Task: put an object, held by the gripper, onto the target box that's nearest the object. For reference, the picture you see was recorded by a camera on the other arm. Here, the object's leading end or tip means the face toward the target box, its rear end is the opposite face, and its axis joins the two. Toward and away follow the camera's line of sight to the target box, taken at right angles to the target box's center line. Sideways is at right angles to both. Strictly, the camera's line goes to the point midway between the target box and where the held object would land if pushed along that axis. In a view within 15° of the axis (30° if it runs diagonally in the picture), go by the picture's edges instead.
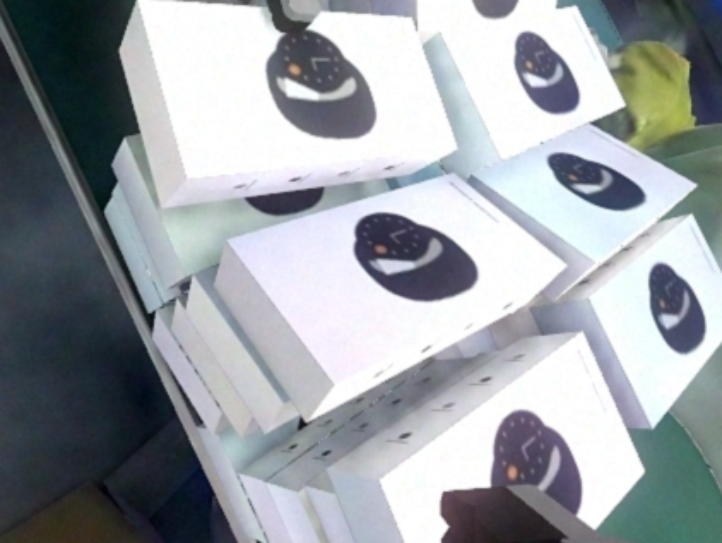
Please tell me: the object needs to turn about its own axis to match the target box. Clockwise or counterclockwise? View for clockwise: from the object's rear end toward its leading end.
counterclockwise
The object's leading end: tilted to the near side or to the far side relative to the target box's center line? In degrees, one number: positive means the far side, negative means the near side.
0
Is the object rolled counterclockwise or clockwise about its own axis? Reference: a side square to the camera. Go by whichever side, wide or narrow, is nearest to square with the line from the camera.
clockwise
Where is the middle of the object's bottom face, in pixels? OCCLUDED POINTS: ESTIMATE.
[281, 120]
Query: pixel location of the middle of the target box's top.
[275, 169]
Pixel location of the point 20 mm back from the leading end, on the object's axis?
[302, 99]
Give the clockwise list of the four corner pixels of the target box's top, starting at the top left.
[124, 135], [343, 87], [393, 195], [185, 277]
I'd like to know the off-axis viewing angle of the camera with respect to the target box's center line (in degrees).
40
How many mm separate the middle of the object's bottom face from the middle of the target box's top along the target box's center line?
27.8 mm
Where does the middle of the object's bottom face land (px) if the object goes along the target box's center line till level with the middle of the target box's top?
[256, 144]
